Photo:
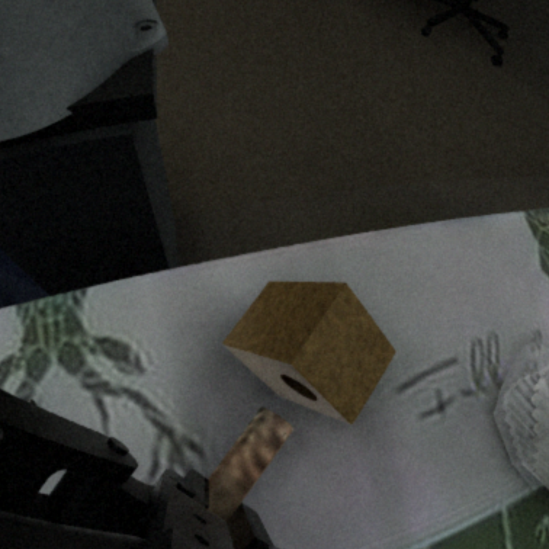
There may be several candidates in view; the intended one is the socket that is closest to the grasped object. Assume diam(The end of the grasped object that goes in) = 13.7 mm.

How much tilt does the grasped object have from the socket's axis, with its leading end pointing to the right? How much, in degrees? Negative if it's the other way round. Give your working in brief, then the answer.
Leading end at [277, 417]
30 mm back along its center line: [225, 489]
If it were straight, that would be at [225, 488]
The difference has a component of 0.1 px to the right
At about 2.99 px/mm, that's 0.1 / 2.99 = 0.0 mm
Its back end leans asin(0.0 / 30) = 0° that way
So: 0
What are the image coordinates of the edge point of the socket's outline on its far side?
[296, 391]
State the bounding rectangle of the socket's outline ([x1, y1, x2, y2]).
[280, 374, 317, 400]
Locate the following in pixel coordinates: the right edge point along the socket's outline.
[317, 400]
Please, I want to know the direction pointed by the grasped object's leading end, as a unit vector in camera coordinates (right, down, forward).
[0.59, -0.77, 0.27]
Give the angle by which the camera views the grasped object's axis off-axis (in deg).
83
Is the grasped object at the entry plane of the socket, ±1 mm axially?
No
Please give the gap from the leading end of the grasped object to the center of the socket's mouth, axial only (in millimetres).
12.0
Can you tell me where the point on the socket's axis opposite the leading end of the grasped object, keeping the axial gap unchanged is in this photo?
[278, 416]
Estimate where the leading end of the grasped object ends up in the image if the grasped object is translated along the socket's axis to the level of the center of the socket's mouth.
[297, 389]
